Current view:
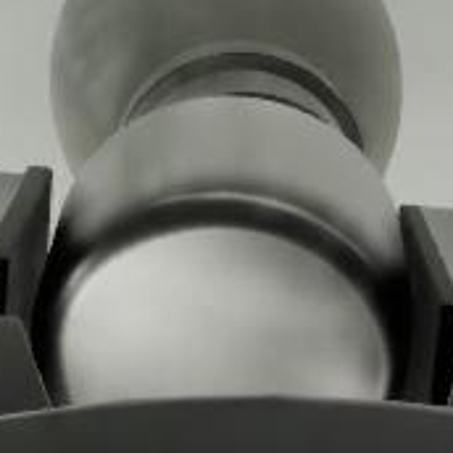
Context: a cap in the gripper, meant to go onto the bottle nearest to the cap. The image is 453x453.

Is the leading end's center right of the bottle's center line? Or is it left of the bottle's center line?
Left
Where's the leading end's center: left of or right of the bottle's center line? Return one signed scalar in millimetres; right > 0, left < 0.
-2.4
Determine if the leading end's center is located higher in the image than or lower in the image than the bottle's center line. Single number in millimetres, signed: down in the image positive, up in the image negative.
-2.2
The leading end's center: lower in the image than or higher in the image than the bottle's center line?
Higher
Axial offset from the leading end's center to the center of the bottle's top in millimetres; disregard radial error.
Hard to tell from nearly end-on: about 9 to 31 mm. A look from the side would help.
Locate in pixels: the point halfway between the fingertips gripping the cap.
(228, 267)
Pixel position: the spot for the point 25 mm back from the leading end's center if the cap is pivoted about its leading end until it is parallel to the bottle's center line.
(235, 322)
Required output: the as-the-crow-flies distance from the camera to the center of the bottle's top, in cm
20.3 cm
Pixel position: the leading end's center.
(230, 251)
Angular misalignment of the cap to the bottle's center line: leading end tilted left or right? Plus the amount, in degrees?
Right, 3°
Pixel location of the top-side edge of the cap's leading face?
(227, 91)
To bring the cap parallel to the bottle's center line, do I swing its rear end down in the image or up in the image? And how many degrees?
Up, 10°
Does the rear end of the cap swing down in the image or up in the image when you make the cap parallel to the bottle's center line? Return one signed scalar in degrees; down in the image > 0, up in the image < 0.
-10
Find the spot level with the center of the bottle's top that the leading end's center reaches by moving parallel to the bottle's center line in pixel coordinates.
(225, 196)
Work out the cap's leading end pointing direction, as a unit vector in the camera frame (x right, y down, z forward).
[-0.02, -0.39, 0.92]
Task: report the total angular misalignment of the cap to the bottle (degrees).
11°
